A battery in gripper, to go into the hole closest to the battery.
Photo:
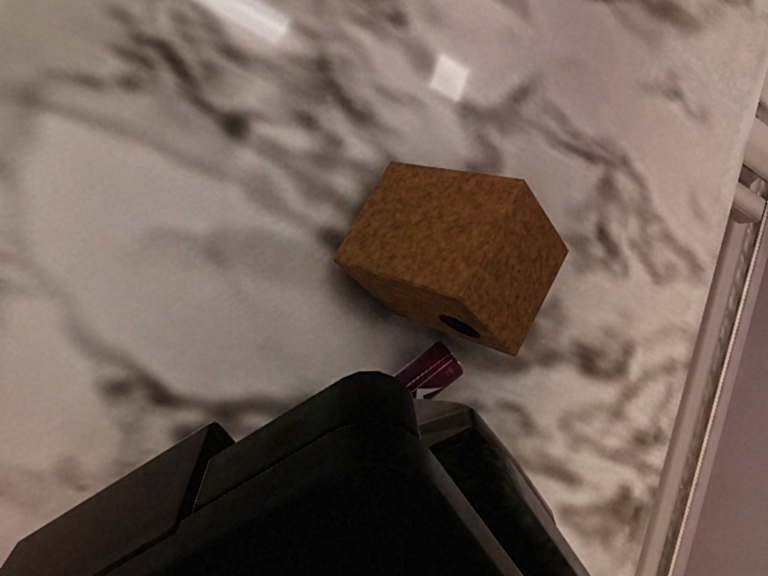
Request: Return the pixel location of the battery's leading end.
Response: (452, 356)
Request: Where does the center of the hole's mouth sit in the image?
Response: (459, 326)
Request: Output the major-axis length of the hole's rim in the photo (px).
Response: 47 px
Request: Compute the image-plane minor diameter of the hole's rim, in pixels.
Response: 10 px
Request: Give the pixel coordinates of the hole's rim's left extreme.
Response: (438, 315)
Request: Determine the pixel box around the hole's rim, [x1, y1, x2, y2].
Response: [438, 314, 480, 338]
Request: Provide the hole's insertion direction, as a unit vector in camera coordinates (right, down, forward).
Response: [0.48, -0.85, 0.22]
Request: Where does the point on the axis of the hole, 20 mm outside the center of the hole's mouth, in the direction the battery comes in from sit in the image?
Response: (419, 402)
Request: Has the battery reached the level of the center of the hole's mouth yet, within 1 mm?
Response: No
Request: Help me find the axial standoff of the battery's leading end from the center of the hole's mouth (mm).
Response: 5.5 mm
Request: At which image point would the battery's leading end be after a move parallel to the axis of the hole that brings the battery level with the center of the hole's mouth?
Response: (462, 336)
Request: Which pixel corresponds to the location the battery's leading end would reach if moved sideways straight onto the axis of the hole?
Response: (448, 347)
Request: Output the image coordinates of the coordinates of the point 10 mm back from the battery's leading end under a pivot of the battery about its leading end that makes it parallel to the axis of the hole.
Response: (433, 392)
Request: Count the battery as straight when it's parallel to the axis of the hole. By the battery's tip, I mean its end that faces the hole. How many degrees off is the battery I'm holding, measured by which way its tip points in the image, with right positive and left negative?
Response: 23°
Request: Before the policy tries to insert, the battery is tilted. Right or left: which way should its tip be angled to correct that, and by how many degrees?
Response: Left, 23 degrees
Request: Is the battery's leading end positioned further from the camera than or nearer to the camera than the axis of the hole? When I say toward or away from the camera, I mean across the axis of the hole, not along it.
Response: Further
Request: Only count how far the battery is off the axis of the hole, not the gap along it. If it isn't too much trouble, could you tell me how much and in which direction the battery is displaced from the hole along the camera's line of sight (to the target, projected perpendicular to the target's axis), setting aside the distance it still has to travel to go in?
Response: 8.6 mm away from the camera
